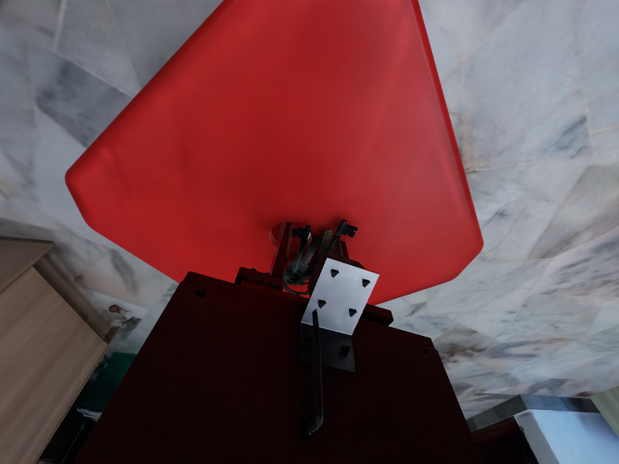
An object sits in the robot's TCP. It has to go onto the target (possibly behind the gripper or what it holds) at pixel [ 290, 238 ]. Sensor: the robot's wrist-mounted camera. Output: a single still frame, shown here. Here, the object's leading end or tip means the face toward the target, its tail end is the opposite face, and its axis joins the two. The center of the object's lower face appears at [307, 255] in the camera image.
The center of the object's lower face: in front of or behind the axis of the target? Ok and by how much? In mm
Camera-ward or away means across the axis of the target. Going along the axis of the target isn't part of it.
Behind, 14 mm

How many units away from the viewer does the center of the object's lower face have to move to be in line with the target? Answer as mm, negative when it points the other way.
-14

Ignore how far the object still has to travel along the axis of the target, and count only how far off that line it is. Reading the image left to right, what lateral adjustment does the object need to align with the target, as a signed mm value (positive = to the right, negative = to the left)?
-16 mm

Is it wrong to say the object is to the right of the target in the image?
No

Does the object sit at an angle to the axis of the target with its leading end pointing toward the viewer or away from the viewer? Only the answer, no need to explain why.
Away

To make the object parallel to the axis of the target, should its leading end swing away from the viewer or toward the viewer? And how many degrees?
Toward, 3°

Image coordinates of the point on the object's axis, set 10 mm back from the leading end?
[307, 263]

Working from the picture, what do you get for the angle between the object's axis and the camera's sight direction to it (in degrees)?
43°

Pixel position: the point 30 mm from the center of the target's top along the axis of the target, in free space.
[287, 264]

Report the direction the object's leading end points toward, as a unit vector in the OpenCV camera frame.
[0.04, -0.61, 0.79]

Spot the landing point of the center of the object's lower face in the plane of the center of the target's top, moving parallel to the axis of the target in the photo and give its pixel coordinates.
[307, 250]

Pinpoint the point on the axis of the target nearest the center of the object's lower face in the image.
[289, 243]

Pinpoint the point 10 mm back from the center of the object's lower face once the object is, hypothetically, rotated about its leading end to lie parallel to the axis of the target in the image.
[307, 264]

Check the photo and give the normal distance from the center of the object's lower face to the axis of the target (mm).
21 mm
